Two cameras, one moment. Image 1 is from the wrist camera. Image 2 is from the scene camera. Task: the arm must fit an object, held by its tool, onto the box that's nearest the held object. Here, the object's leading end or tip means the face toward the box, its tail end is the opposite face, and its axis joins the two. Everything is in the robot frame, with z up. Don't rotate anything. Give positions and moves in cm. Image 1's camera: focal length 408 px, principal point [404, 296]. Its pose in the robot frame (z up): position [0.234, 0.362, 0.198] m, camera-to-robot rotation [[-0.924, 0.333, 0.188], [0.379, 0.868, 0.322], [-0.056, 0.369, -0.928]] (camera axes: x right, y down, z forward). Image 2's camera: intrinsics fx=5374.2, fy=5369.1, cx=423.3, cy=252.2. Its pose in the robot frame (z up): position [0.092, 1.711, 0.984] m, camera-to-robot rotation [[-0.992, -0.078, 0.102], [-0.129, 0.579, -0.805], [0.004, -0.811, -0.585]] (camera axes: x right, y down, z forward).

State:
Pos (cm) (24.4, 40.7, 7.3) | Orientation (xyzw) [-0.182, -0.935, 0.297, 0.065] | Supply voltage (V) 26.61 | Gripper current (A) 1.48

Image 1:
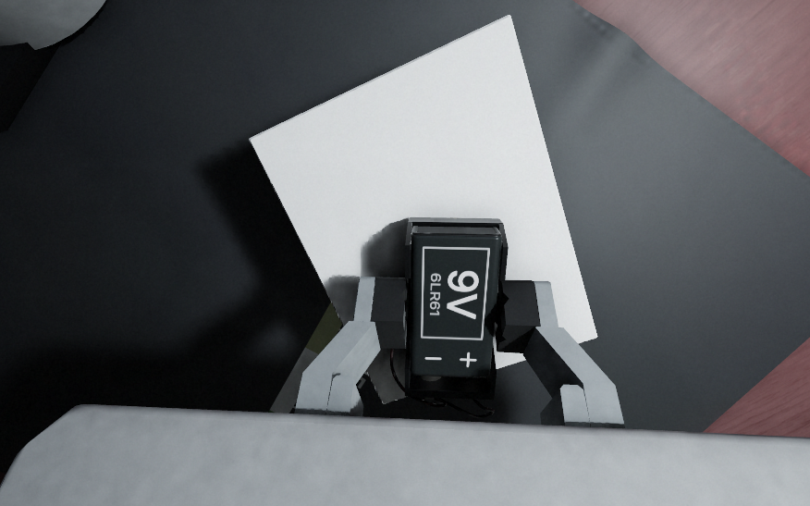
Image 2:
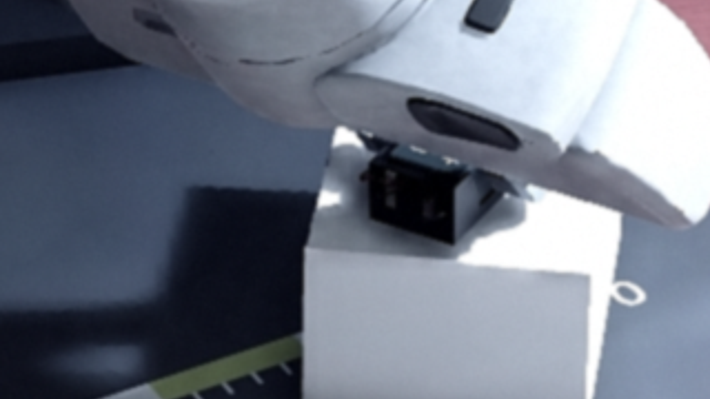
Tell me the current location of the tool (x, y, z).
(24.4, 40.7, 7.3)

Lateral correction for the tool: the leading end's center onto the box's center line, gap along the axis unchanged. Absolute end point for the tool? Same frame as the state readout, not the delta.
(24.3, 38.8, 7.3)

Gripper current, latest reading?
1.48 A
